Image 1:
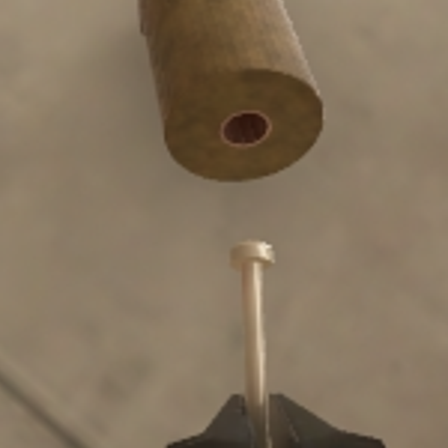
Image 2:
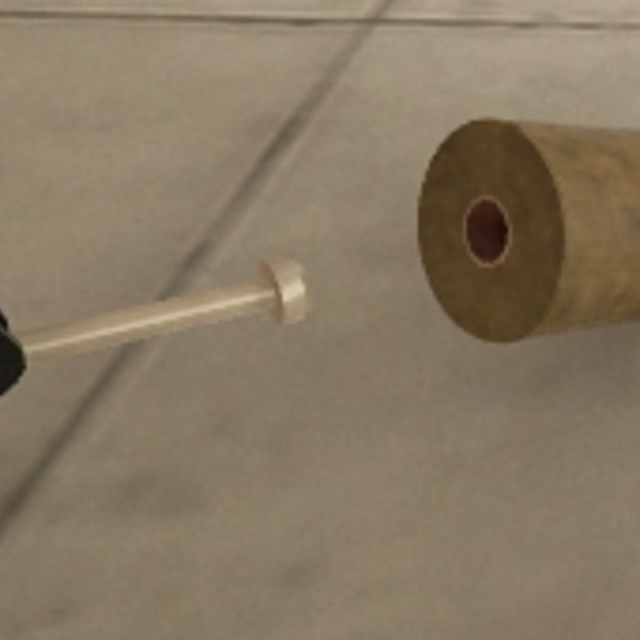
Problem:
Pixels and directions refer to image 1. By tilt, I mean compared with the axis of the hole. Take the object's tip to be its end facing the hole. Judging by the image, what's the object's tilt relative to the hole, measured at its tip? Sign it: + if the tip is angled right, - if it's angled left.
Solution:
10°
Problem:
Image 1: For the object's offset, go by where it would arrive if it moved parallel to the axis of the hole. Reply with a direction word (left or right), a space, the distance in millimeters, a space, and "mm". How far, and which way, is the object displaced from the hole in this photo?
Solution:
left 4.6 mm
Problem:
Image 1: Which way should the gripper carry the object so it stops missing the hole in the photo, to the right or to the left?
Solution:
It should carry it to the right.
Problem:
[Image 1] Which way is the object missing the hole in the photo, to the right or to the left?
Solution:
It's missing it to the left.
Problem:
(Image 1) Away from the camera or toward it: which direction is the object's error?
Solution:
Away from the camera.
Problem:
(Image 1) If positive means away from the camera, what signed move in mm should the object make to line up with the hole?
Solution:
-7.2 mm
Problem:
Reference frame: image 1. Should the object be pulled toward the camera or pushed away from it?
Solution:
pulled
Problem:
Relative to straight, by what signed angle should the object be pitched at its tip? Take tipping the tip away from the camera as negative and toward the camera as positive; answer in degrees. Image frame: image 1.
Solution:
-13°
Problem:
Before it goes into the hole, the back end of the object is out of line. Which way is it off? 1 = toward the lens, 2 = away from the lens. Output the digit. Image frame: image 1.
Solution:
2
